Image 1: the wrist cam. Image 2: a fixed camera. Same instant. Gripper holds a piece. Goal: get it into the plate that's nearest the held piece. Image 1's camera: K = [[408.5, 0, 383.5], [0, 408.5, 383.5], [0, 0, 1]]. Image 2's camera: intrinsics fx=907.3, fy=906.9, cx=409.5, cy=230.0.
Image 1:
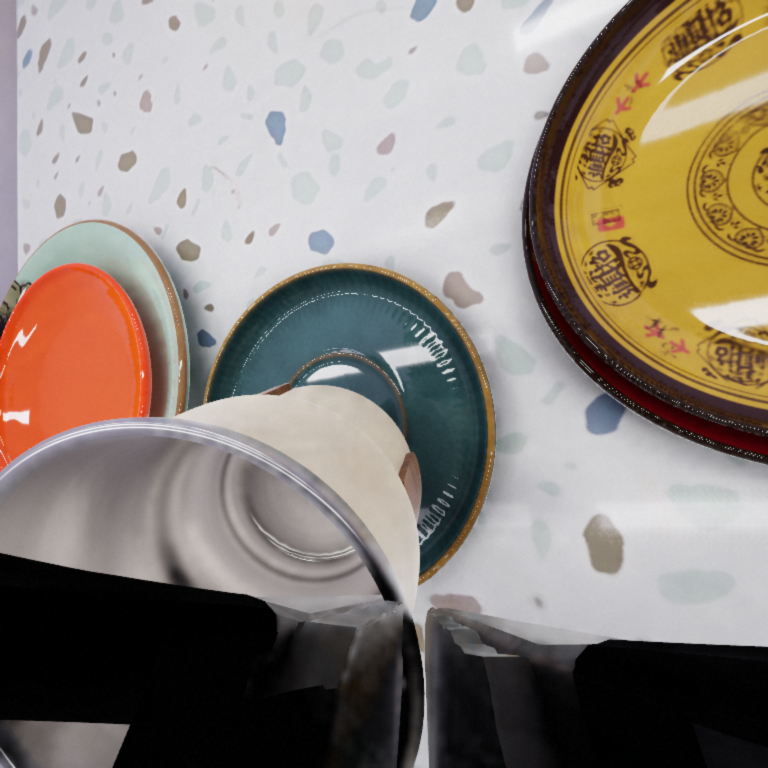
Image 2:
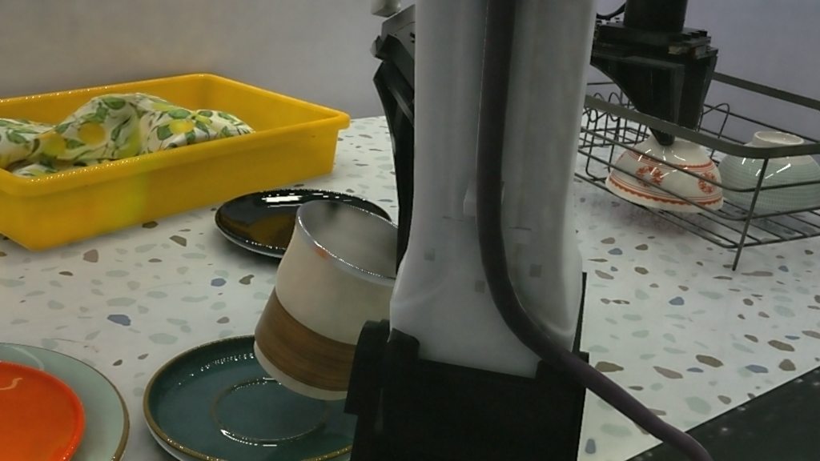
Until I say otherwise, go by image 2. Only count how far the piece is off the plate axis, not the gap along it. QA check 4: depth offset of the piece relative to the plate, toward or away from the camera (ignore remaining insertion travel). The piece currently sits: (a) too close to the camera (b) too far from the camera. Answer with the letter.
a
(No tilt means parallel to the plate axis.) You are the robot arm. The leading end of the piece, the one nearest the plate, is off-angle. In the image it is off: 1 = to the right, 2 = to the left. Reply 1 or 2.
2
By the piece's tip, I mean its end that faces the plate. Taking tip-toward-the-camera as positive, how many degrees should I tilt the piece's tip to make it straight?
4.0 degrees
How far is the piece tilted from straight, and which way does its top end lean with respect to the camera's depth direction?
4.0 degrees, top end toward the camera
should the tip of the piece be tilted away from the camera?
no
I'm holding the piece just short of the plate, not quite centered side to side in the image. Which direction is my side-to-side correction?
Leftward.
